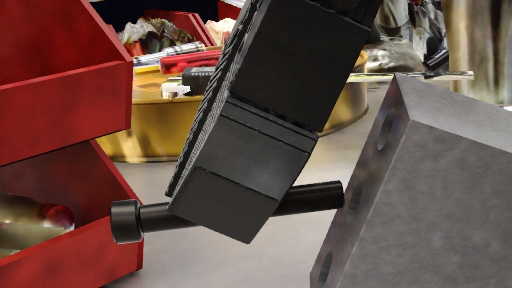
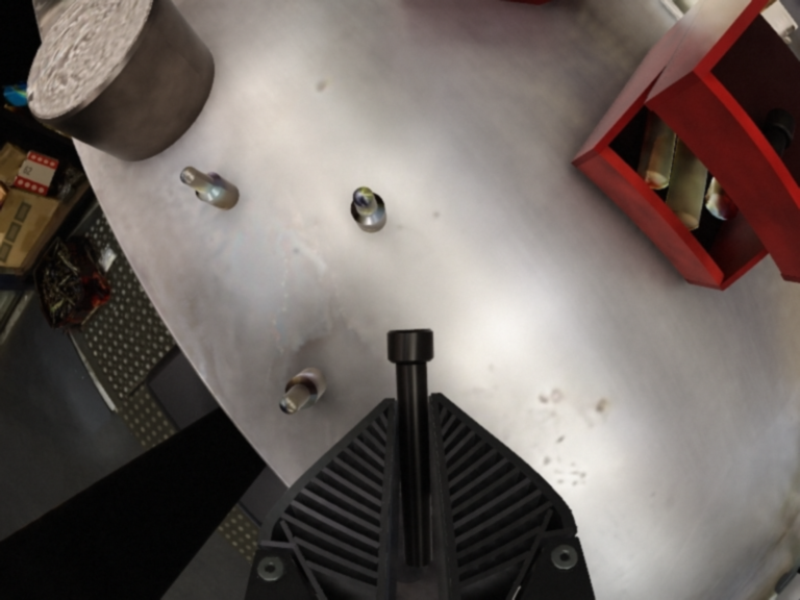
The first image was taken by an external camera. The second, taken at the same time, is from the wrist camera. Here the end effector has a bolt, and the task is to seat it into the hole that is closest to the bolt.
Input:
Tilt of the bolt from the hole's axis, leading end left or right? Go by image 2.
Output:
right

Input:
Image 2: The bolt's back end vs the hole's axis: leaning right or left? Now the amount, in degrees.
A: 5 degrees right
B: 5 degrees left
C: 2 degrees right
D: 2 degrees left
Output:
B

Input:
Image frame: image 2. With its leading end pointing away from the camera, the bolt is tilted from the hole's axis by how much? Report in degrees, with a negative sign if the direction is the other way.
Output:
-25

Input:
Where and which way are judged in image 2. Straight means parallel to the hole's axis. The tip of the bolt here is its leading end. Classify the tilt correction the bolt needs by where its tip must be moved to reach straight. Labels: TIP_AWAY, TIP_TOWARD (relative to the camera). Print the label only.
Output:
TIP_AWAY
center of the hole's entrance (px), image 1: (354, 202)
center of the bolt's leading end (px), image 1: (342, 193)
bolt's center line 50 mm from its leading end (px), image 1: (176, 215)
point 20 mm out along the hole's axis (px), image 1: (290, 181)
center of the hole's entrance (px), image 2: (406, 565)
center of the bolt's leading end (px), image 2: (418, 560)
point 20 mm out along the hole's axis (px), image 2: (408, 530)
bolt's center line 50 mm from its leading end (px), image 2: (412, 401)
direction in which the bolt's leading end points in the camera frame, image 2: [0.04, 1.00, -0.06]
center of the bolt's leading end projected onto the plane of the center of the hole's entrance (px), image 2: (417, 566)
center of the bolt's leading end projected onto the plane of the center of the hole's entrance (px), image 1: (353, 197)

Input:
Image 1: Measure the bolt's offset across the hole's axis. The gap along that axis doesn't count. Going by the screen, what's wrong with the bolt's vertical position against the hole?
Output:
It's high

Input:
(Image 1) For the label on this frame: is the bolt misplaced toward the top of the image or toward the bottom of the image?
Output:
Top
